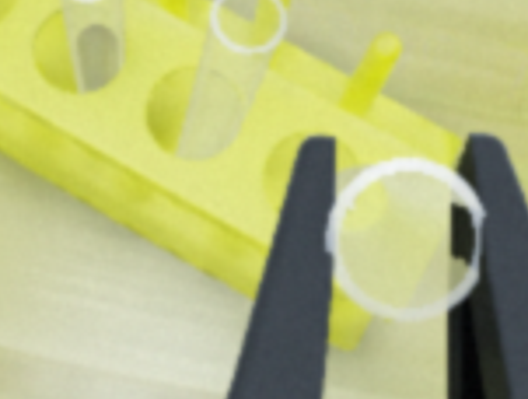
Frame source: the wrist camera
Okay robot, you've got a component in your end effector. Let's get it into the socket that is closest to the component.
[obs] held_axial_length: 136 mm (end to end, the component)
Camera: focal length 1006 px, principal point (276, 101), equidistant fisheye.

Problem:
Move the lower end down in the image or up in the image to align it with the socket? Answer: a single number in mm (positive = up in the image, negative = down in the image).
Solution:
+6
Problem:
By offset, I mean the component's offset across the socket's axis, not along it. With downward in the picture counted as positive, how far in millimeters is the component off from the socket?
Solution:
+6 mm
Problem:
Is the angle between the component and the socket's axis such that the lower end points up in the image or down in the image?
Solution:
up
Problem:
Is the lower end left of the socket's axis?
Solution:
no
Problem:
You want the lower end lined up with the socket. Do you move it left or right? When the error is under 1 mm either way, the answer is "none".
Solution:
left
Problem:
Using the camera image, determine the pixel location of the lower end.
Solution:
(353, 199)
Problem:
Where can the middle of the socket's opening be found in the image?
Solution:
(313, 179)
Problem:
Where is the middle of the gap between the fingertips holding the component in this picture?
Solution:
(395, 157)
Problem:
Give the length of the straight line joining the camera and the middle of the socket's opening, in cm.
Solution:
23.5 cm
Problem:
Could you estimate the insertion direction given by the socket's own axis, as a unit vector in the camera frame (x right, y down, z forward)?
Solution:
[-0.09, 0.29, 0.95]
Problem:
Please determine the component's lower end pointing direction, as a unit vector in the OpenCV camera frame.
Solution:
[0.04, 0.07, 1.00]
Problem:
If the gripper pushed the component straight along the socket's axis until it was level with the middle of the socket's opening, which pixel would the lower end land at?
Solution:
(347, 206)
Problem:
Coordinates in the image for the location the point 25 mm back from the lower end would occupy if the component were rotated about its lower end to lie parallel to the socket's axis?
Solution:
(373, 174)
